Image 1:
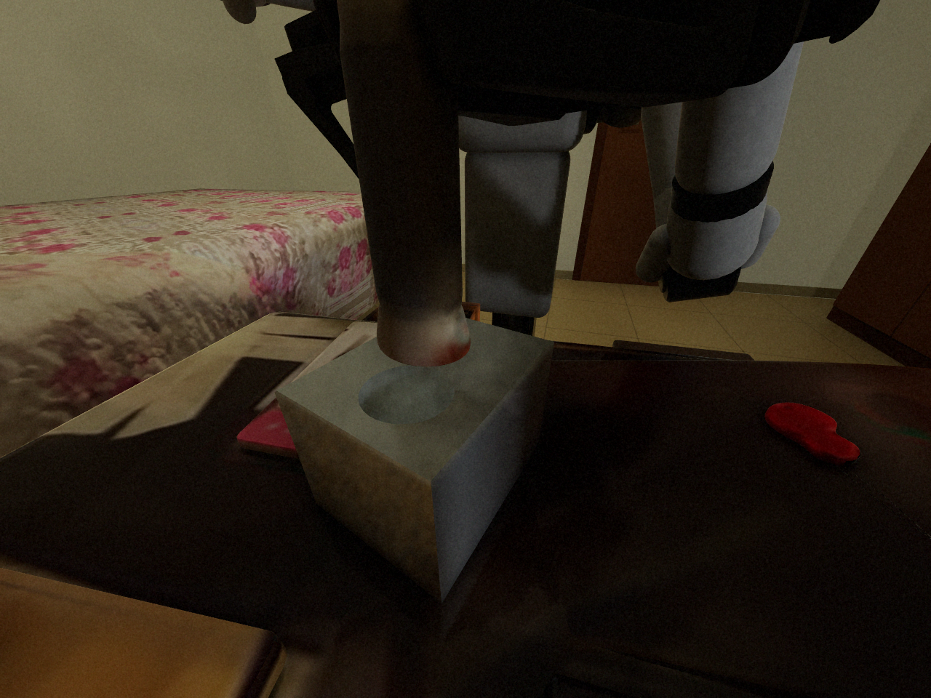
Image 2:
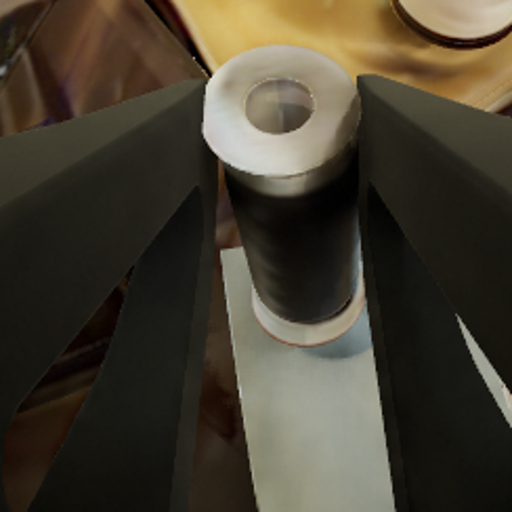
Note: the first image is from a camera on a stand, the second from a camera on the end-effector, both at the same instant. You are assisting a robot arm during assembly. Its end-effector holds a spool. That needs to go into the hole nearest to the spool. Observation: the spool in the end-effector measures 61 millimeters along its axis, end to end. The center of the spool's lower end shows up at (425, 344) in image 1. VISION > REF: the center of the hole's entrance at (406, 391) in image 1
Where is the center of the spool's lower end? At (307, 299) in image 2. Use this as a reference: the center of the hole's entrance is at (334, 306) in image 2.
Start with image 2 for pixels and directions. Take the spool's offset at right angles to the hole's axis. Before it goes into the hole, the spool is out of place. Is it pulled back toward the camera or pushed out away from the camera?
Pulled back
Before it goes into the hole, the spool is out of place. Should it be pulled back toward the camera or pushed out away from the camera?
Pushed out
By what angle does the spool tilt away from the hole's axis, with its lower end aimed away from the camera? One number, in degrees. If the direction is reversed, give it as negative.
0
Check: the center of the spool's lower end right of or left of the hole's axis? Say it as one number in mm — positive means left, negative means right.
5
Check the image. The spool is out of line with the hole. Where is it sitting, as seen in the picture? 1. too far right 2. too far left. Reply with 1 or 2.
2
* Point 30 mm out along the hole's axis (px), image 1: (392, 272)
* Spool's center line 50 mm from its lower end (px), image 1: (406, 48)
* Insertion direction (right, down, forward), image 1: [0.00, 0.86, 0.51]
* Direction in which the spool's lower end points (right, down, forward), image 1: [0.00, 0.86, 0.50]
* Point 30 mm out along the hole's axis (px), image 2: (330, 247)
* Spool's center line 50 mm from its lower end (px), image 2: (282, 160)
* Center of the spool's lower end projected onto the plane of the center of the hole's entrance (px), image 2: (311, 322)
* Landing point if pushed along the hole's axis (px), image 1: (429, 393)
